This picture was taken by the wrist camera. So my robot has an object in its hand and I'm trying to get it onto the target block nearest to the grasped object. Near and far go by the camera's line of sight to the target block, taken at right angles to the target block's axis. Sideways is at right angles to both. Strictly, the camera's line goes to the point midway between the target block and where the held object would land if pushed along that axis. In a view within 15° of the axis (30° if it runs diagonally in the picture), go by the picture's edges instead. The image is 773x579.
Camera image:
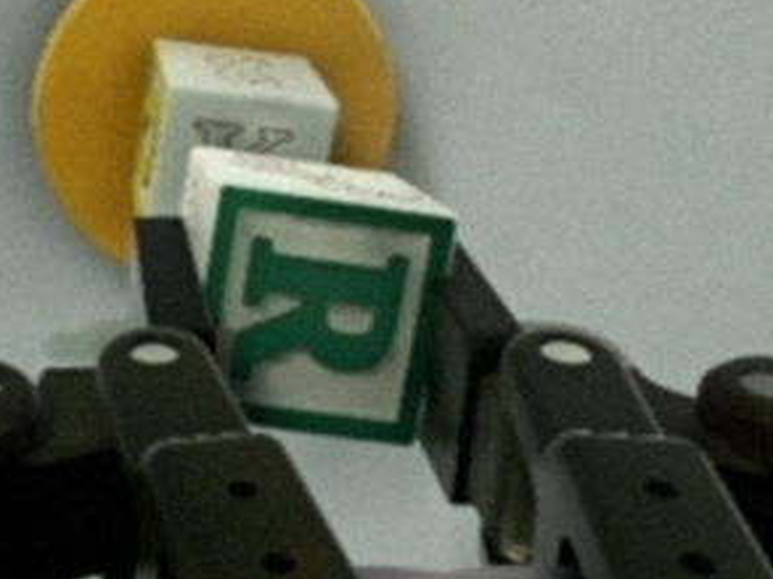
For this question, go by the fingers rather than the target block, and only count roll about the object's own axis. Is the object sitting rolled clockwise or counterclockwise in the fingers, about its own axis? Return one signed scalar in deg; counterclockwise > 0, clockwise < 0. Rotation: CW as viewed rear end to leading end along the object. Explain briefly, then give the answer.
Across its leading end, its midline runs from (259, 360) to (294, 159)
Square in the fingers, that would run from (273, 361) to (279, 158)
So it's rolled about 8° clockwise
=> -8
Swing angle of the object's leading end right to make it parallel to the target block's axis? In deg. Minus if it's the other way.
4
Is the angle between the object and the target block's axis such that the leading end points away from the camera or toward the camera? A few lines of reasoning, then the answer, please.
If it were straight, the object would be seen about 27° from end-on
It's seen about 16° from end-on
Its rear end leans 27 - 16 = 11° toward the camera, so its leading end points away from the camera
=> Away
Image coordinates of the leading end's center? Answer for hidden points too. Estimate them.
(276, 260)
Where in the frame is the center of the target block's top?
(239, 176)
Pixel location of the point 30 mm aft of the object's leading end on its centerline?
(318, 316)
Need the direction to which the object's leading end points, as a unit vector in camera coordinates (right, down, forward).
[-0.04, -0.13, 0.99]
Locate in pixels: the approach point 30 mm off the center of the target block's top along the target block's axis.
(267, 246)
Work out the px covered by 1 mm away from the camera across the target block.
5.4
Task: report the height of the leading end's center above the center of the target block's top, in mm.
35.5 mm
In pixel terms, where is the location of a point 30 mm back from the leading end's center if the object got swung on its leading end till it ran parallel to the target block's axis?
(318, 363)
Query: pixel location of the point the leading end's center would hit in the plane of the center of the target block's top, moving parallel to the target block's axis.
(241, 174)
